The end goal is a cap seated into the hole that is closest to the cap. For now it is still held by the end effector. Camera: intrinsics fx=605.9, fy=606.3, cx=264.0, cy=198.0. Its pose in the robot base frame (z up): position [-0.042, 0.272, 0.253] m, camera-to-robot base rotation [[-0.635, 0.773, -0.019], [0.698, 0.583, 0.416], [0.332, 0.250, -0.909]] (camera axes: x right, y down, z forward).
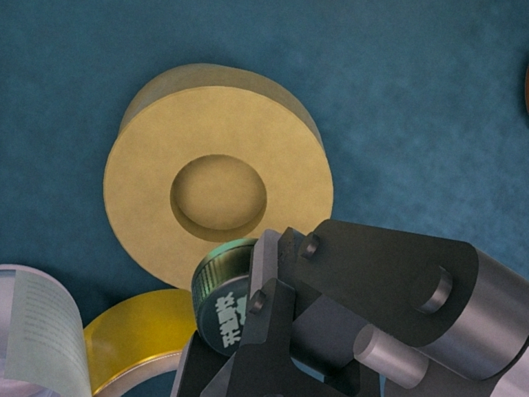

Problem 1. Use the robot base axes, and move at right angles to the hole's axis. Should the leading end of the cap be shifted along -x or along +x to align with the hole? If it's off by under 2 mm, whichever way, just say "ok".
ok
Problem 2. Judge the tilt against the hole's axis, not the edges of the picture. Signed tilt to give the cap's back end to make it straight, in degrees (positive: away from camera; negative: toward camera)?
-3°
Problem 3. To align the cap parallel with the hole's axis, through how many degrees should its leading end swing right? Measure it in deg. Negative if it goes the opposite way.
12
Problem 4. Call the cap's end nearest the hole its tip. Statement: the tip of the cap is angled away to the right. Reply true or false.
false
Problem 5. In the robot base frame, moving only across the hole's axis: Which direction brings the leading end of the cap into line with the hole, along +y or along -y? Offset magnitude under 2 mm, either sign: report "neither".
-y
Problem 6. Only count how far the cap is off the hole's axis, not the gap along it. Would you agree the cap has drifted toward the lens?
No
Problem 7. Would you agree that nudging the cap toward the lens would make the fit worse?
No
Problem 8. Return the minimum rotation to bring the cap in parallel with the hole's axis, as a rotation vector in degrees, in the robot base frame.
[11, 5, -3]
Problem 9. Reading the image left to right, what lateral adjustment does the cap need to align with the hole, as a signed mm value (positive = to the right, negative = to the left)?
-10 mm
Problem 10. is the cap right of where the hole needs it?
yes
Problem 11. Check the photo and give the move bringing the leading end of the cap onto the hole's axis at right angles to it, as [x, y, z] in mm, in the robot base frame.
[-1.6, -13.8, -1.4]
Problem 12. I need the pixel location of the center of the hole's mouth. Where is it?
(218, 199)
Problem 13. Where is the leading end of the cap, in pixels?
(243, 282)
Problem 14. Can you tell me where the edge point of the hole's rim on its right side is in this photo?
(266, 204)
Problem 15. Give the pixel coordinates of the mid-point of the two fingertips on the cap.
(256, 316)
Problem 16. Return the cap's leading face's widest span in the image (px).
106
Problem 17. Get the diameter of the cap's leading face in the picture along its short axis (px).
83
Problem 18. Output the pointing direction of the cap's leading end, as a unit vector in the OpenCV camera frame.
[-0.22, -0.48, 0.85]
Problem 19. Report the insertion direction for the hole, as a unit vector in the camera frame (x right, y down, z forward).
[-0.01, -0.42, 0.91]
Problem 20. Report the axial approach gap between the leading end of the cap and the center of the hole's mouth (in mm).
34
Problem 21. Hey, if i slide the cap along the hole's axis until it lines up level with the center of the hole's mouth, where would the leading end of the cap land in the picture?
(246, 228)
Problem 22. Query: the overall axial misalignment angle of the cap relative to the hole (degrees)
13
